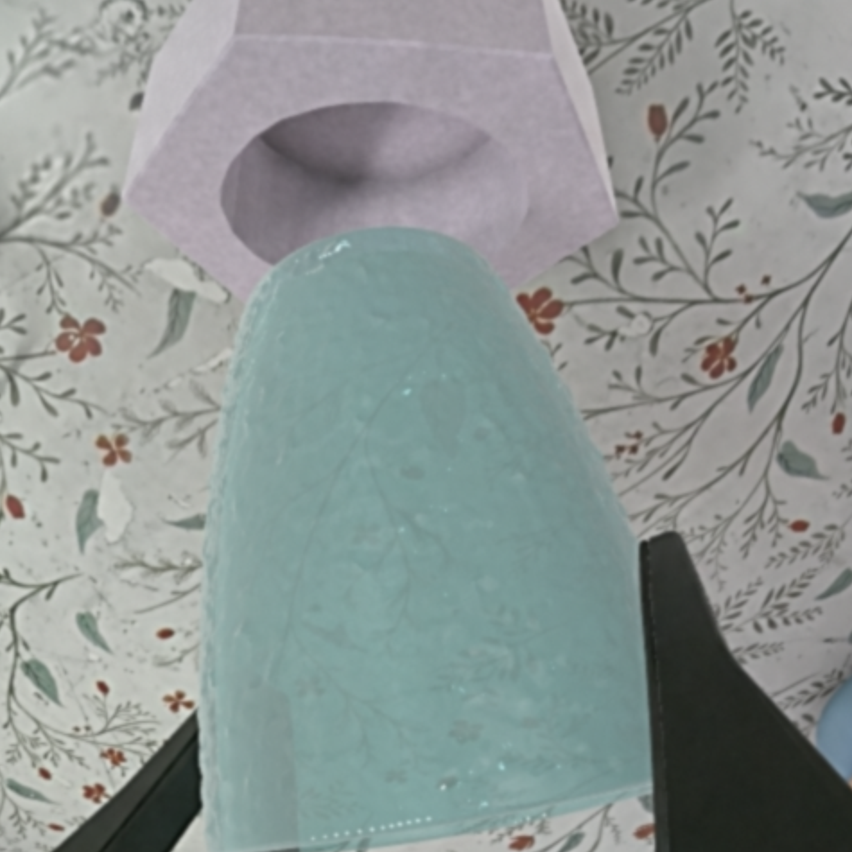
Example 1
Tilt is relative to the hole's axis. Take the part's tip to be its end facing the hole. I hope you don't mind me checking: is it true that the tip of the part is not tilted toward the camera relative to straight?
Yes

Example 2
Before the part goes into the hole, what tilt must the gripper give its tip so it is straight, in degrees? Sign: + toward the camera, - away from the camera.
+7°

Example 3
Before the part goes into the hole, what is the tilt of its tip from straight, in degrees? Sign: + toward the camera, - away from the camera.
-7°

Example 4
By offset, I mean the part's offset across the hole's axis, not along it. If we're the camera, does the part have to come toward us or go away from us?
away from us

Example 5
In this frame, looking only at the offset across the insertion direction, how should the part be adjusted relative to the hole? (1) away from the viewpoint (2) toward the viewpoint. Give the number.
1

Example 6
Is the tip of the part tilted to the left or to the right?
The tip is tilted to the left.

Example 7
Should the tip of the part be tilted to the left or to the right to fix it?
The tip should be tilted to the right.

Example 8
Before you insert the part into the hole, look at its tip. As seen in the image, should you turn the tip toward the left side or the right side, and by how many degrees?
The right side, 8 degrees
